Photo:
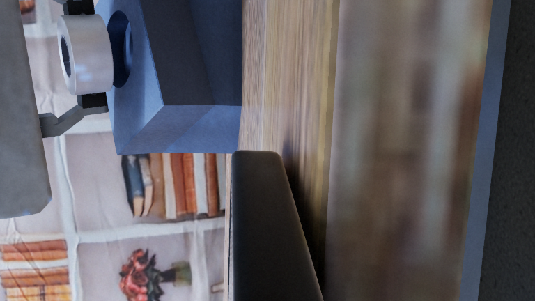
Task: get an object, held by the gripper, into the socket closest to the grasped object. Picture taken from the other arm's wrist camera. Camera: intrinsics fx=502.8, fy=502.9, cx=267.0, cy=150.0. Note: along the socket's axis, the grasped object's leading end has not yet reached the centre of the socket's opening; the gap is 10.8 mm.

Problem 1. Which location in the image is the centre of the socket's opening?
(117, 49)
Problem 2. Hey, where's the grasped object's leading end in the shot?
(103, 53)
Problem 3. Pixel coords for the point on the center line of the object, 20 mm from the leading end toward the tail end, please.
(73, 55)
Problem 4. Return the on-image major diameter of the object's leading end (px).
78 px
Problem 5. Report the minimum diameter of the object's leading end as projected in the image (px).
17 px
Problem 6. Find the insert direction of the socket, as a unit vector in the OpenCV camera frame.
[0.79, -0.06, 0.61]
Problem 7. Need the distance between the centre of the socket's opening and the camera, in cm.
37.9 cm
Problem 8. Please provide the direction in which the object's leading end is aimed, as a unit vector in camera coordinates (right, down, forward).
[0.86, -0.17, 0.48]
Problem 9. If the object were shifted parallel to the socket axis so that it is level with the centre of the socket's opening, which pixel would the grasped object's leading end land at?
(118, 54)
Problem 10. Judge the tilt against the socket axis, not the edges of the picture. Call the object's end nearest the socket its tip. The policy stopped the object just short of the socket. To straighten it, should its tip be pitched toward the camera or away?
Its tip should be pitched away from the camera.
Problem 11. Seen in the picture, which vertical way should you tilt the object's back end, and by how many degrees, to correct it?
Up, 8°
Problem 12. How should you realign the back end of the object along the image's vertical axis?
Tilt it up
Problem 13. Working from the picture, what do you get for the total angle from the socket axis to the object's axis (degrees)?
11°
